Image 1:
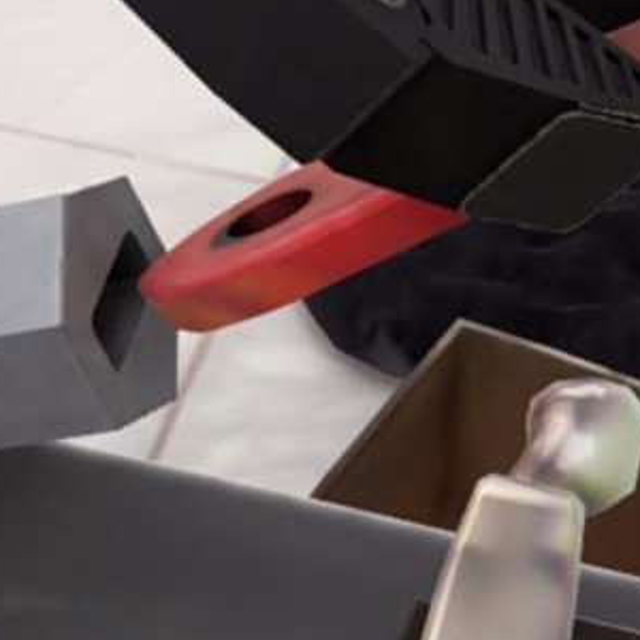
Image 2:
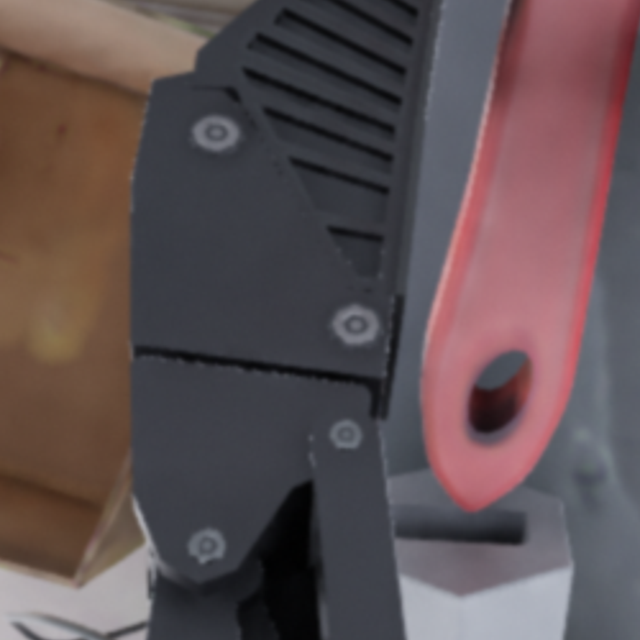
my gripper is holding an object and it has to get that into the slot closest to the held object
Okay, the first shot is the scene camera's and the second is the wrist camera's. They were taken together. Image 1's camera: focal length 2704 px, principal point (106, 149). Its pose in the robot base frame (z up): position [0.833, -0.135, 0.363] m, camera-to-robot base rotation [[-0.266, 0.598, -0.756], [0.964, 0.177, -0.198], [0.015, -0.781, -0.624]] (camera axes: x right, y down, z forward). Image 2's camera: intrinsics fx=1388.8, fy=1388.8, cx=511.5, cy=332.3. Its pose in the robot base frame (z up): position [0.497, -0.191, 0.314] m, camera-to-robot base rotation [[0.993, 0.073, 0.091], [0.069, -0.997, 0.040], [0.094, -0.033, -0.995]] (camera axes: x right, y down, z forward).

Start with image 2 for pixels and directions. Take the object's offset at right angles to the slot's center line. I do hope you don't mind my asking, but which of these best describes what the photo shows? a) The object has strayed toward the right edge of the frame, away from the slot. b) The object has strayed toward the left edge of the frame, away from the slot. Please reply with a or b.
a
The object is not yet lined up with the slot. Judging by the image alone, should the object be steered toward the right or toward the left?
Toward the left
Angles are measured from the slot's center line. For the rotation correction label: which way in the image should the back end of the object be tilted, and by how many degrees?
Left, 4°
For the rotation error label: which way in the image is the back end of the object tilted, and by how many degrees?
Right, 4°
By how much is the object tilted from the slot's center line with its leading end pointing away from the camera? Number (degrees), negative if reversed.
17
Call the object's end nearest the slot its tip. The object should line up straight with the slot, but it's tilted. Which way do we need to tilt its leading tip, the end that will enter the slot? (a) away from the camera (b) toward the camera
b
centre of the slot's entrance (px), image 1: (123, 298)
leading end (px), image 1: (152, 301)
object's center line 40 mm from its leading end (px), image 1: (338, 213)
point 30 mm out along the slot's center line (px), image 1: (289, 269)
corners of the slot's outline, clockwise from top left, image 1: (129, 223), (157, 275), (117, 376), (88, 322)
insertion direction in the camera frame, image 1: [-0.87, 0.18, 0.45]
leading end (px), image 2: (469, 495)
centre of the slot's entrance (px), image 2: (457, 524)
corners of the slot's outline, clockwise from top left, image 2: (386, 503), (526, 511), (531, 546), (384, 537)
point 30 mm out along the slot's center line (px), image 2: (473, 371)
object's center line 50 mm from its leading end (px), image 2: (517, 274)
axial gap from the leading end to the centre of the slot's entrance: 5.8 mm
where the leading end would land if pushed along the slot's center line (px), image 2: (466, 523)
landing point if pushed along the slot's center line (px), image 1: (121, 306)
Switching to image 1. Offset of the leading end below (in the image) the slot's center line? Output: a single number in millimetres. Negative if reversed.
1.2
